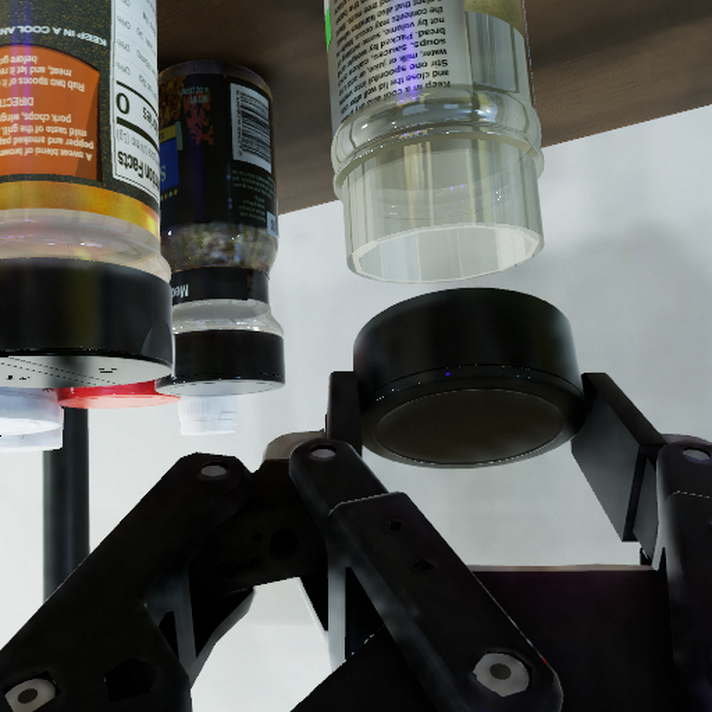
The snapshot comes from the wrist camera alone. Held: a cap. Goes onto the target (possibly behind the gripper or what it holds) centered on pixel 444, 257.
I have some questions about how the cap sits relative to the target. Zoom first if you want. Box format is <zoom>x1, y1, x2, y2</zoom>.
<zoom>230, 120, 630, 520</zoom>
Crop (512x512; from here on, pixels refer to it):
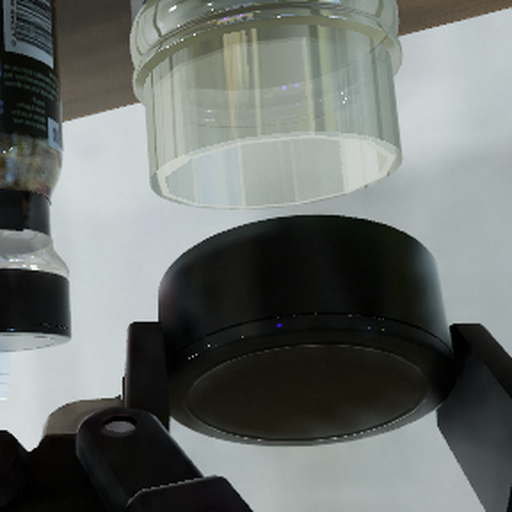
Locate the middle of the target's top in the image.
(274, 176)
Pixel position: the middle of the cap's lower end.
(296, 293)
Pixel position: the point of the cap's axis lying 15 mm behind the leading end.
(302, 362)
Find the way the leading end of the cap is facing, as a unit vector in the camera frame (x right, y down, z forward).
[0.00, -0.87, 0.49]
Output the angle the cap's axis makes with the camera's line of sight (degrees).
60
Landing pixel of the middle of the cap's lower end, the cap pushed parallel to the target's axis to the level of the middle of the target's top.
(285, 172)
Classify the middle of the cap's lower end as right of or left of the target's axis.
Right
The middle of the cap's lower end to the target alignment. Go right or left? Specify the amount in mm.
2 mm left
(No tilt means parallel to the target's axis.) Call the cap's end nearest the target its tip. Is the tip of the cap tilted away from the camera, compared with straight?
Yes
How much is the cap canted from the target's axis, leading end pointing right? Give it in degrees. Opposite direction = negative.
0
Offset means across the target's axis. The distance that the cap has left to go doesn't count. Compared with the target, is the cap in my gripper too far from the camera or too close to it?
It's too close to the camera.
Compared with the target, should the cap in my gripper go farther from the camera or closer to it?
It should go farther from the camera.
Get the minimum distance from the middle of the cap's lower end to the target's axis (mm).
3
